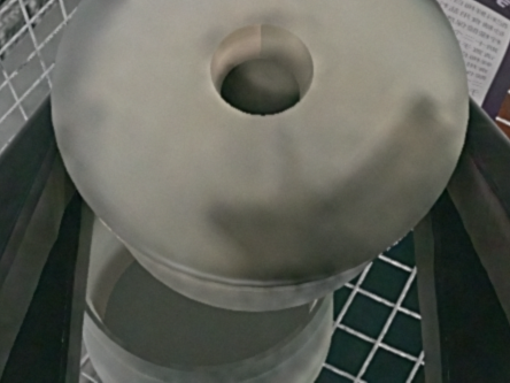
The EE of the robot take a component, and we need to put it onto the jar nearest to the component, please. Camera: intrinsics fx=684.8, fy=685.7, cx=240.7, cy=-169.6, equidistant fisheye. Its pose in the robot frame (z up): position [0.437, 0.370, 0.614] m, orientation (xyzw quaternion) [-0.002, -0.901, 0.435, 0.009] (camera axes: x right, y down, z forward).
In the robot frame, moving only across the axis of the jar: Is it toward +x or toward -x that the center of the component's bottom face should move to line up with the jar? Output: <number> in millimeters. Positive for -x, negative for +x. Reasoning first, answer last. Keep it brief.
Move to the right ≈ -9.2 mm, along [-1.00, 0.00, 0.00]
Move away from the viewer ≈ -10.4 mm, along [0.00, -1.00, 0.00]
x: -9.2 × -1.0 + -10.4 × 0.0 = 9.2 mm
=> -9.2
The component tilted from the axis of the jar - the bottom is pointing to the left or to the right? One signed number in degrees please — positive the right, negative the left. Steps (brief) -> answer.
Bottom at [255, 161]
30 mm back along its center line: [260, 89]
If it were straight, that would be at [262, 67]
The difference has a component of 3.1 px to the left
At about 8.01 px/mm, that's 3.1 / 8.01 = 0.4 mm
Its tail end leans asin(0.4 / 30) = 1° that way, so its bottom points to the right
=> 1
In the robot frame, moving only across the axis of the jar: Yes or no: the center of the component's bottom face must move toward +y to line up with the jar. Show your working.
Move to the right ≈ -9.2 mm, along [-1.00, 0.00, 0.00]
Move away from the viewer ≈ -10.4 mm, along [0.00, -1.00, 0.00]
y: -9.2 × 0.0 + -10.4 × -1.0 = 10.4 mm
=> yes
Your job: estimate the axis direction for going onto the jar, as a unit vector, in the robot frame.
[0.00, 0.00, -1.00]
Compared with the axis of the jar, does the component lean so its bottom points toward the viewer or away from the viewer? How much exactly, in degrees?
6° away
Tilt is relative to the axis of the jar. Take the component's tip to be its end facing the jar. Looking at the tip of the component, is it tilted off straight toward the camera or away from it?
Away
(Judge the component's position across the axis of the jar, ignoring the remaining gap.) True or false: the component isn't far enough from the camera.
False
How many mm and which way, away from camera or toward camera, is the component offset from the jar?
10.4 mm away from the camera.
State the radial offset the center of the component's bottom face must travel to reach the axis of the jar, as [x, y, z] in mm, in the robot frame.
[9.1, 10.4, 0.0]
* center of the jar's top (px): [200, 243]
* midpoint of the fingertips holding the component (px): [257, 104]
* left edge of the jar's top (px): [64, 237]
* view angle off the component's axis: 18°
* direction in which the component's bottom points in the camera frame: [0.00, 0.71, 0.70]
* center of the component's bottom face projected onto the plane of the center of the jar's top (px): [253, 189]
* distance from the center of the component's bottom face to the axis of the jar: 13.9 mm
